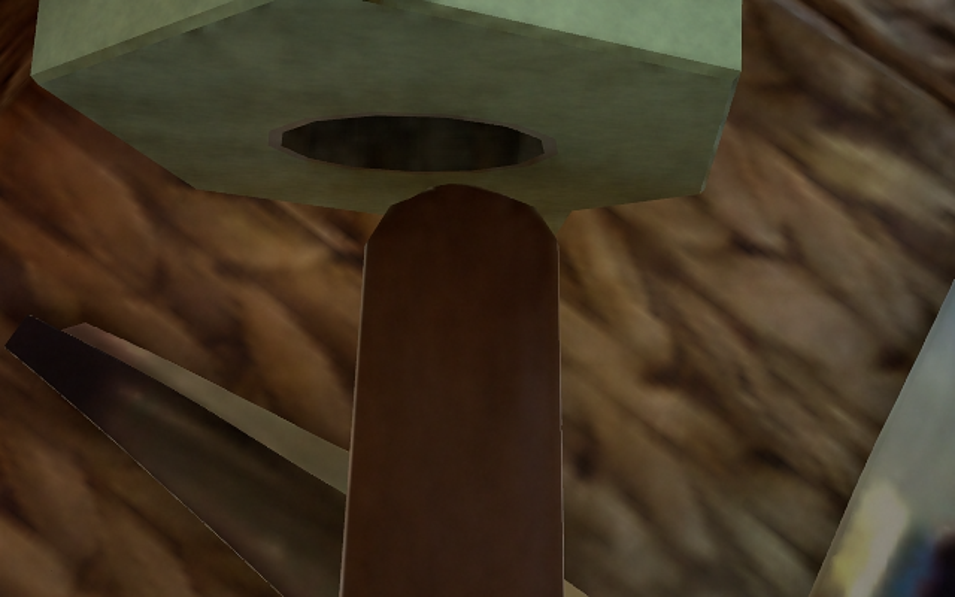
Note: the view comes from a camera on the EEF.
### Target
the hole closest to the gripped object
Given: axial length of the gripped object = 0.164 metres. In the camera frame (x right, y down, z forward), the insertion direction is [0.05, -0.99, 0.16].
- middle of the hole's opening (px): [409, 146]
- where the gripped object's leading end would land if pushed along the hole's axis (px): [464, 149]

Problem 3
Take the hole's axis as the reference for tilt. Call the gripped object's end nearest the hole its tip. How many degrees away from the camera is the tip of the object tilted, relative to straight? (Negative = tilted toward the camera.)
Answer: 2°

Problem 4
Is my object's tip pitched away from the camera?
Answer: Yes.
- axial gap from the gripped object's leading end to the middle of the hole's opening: 4.7 mm
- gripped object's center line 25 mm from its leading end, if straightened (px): [446, 497]
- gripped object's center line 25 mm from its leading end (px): [452, 497]
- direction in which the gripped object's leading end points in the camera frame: [0.03, -0.98, 0.19]

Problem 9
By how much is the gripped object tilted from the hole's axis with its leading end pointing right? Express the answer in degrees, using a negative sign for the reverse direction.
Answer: -1

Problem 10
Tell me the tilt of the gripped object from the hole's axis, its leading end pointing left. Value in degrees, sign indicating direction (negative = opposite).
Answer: 1
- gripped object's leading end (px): [461, 201]
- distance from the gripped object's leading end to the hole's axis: 4.8 mm
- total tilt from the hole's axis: 2 degrees
